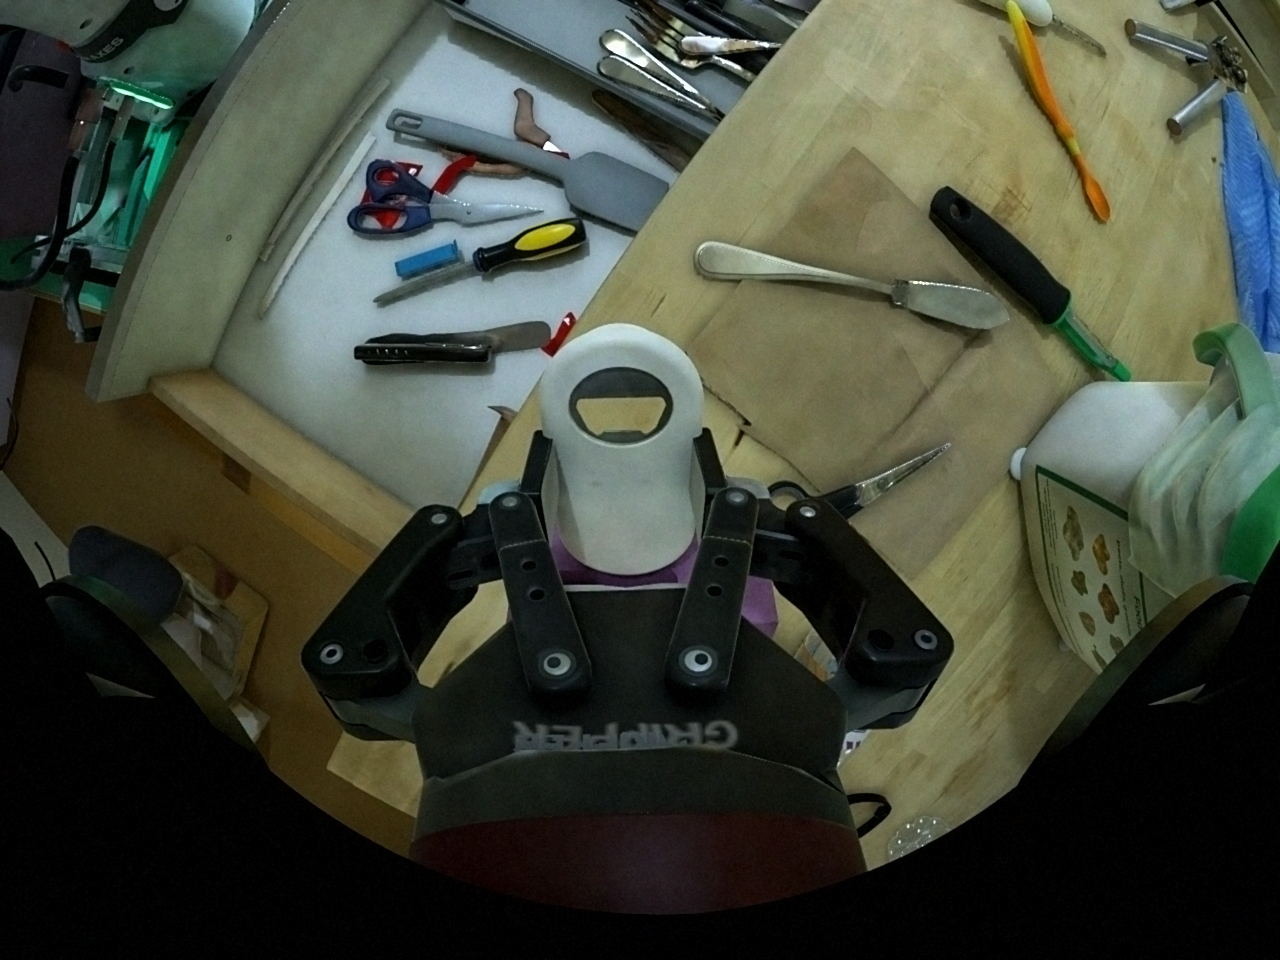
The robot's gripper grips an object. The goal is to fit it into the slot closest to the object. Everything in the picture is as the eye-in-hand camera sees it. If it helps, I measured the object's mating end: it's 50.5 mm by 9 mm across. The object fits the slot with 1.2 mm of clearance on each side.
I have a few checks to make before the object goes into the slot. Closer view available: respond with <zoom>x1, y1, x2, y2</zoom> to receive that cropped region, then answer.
<zoom>360, 240, 800, 680</zoom>
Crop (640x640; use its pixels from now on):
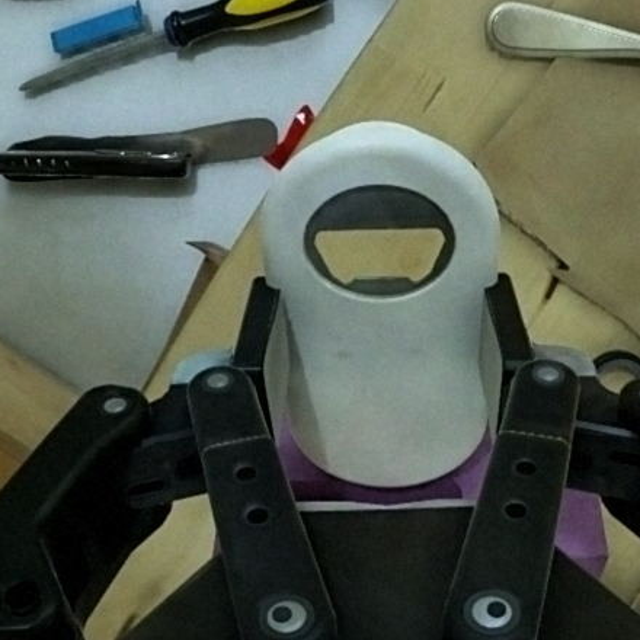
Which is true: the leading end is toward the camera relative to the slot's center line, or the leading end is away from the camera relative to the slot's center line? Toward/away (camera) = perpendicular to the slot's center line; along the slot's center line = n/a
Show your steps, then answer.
Leading end at [390, 480], slot at [365, 497]
Gap along the axis ≈ 0.4 mm
Pushed straight in, it lands at [390, 481]
Its miss has a component of 14.4 px away from the camera
Scale that way ≈ 3.04 px/mm
Offset = 14.4 / 3.04 = 4.7 mm
Answer: away
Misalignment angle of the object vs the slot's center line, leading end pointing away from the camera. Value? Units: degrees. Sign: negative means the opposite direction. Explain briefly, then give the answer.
Leading end at [390, 480]
50 mm back along its center line: [384, 344]
If it were straight, that would be at [383, 356]
The difference has a component of 12.9 px away from the camera
At about 3.17 px/mm, that's 12.9 / 3.17 = 4.1 mm
Its back end leans asin(4.1 / 50) = 5° that way, so its leading end points toward the camera
Answer: -5
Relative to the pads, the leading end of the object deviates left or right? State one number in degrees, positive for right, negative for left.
1
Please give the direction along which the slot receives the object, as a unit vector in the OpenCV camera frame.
[0.01, 0.69, 0.73]
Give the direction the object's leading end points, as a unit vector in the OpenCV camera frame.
[0.02, 0.74, 0.67]
